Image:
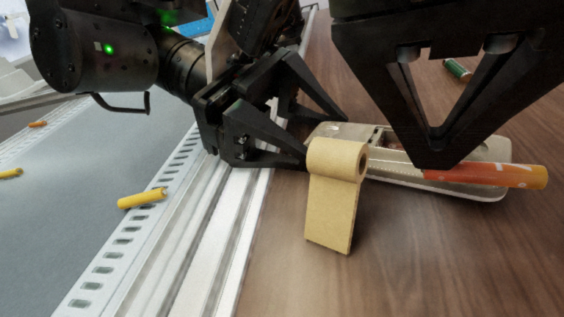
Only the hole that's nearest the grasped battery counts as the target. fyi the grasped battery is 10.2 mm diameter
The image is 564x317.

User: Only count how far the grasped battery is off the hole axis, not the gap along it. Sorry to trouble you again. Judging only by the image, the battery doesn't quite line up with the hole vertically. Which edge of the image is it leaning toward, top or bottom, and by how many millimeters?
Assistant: Top, 3 mm
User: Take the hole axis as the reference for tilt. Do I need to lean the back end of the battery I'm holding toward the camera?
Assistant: Yes.
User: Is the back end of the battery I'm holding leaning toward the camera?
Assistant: No.
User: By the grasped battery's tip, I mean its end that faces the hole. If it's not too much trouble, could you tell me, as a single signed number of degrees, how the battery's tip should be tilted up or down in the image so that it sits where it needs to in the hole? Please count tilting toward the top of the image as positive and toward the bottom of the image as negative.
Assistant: +6°
